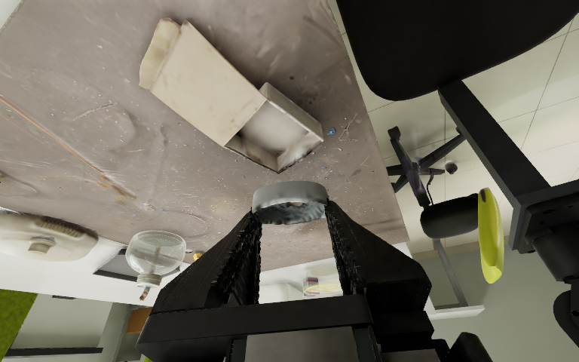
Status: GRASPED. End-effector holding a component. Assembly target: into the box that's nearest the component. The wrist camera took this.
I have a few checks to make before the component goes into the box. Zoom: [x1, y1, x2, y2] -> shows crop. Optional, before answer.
[180, 30, 410, 260]
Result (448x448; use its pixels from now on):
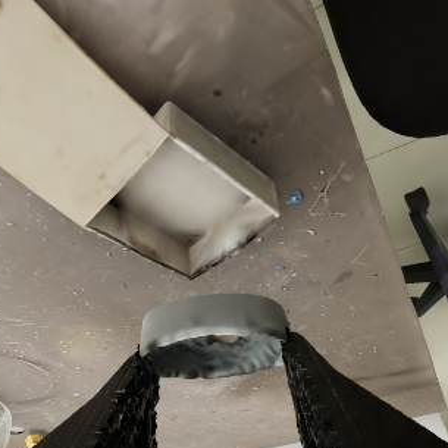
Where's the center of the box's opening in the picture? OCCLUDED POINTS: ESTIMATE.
(181, 220)
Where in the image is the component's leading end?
(215, 320)
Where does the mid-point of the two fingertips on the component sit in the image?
(217, 352)
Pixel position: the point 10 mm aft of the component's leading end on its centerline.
(218, 349)
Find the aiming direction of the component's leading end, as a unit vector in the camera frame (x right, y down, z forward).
[-0.09, -0.91, 0.40]
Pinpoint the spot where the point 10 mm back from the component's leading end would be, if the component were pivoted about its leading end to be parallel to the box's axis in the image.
(217, 347)
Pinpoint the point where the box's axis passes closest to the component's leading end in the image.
(182, 309)
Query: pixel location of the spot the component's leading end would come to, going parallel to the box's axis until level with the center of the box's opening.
(210, 233)
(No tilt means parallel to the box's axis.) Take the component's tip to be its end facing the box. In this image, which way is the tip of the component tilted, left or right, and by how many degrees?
Left, 2.2 degrees
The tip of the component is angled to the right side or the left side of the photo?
It is angled to the left side.
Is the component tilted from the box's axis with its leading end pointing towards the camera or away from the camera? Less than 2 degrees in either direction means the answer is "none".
Towards
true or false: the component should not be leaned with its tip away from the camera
false
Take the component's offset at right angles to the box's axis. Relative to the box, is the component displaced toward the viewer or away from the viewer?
Away from the viewer
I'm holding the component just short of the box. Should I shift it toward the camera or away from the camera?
I should shift it toward the camera.
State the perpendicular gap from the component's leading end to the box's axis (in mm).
13.3
